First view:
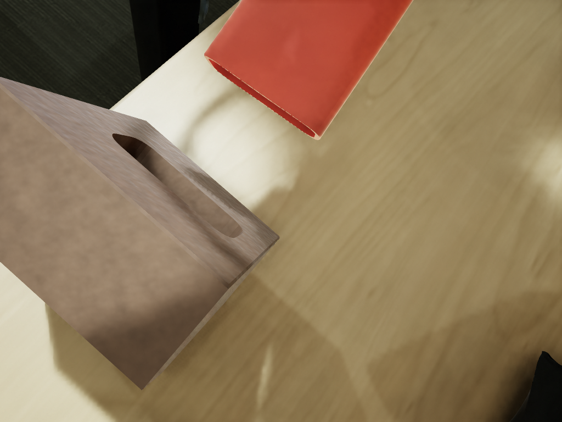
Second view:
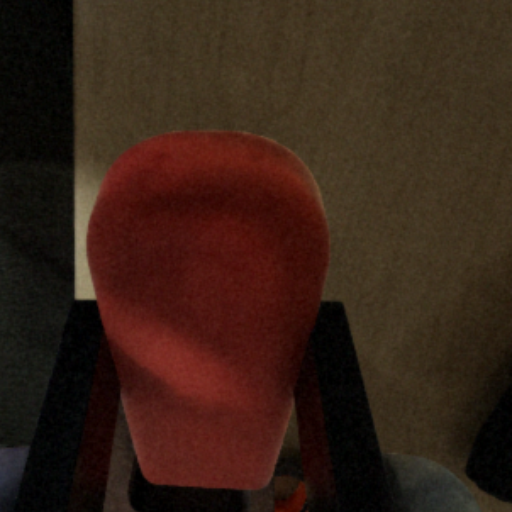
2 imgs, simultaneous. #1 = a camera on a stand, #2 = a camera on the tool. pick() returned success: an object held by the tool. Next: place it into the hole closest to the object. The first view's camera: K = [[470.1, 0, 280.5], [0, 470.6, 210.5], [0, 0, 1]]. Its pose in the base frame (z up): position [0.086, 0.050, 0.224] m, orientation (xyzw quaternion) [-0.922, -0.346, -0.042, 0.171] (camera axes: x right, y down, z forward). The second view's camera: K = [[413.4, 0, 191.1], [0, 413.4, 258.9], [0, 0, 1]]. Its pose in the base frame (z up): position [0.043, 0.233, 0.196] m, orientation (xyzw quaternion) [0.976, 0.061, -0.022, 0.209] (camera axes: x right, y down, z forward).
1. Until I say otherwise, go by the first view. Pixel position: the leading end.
(262, 100)
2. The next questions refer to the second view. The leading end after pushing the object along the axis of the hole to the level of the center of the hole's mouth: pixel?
(198, 475)
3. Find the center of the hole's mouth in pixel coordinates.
(190, 482)
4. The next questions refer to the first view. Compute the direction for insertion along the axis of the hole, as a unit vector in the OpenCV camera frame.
[-0.64, 0.75, 0.13]
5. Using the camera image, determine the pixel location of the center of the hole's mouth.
(181, 184)
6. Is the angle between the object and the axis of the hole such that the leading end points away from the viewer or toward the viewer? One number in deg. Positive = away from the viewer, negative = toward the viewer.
-6
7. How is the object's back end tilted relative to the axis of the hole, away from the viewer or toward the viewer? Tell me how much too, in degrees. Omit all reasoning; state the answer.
away, 6°
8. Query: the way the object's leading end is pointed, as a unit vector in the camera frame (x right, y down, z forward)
[-0.57, 0.82, 0.04]
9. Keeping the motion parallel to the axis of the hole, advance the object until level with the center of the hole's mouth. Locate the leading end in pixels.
(189, 190)
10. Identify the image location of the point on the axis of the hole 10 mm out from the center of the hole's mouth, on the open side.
(200, 160)
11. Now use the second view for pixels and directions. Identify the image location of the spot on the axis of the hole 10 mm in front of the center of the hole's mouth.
(192, 477)
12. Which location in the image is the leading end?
(206, 453)
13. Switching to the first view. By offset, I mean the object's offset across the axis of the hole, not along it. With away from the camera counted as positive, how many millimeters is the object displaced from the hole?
2.0 mm
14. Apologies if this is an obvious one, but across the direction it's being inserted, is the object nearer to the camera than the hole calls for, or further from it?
further
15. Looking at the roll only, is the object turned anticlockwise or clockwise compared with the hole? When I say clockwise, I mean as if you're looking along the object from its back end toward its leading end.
anticlockwise
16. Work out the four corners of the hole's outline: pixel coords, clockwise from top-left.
(103, 131), (141, 138), (247, 230), (229, 241)
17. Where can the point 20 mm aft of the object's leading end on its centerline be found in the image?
(300, 45)
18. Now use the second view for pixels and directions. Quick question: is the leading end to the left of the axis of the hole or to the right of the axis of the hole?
right
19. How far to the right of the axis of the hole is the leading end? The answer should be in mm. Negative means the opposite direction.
+2.8
